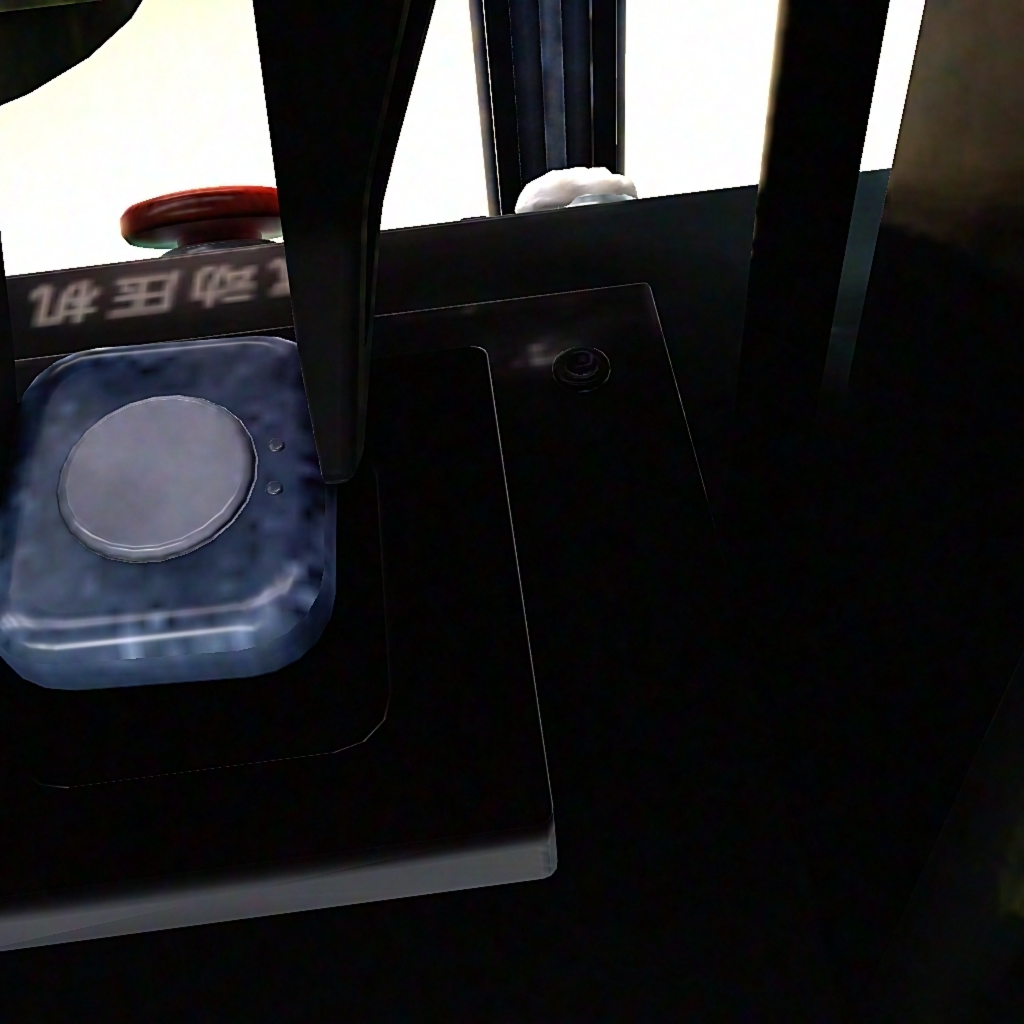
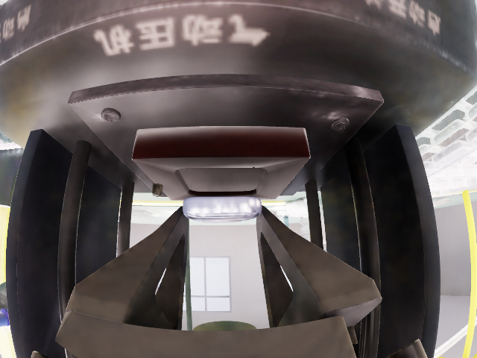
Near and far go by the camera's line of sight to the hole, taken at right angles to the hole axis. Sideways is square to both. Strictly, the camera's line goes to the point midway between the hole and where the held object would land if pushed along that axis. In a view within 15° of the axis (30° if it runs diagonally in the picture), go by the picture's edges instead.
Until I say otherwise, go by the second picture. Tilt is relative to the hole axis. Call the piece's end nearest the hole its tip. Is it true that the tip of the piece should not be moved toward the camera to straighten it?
Yes

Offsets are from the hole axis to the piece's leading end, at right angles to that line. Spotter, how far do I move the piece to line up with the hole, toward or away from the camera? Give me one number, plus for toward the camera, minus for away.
-2.3 mm

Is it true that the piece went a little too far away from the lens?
No

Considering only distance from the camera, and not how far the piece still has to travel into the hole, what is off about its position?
It is too close to the camera
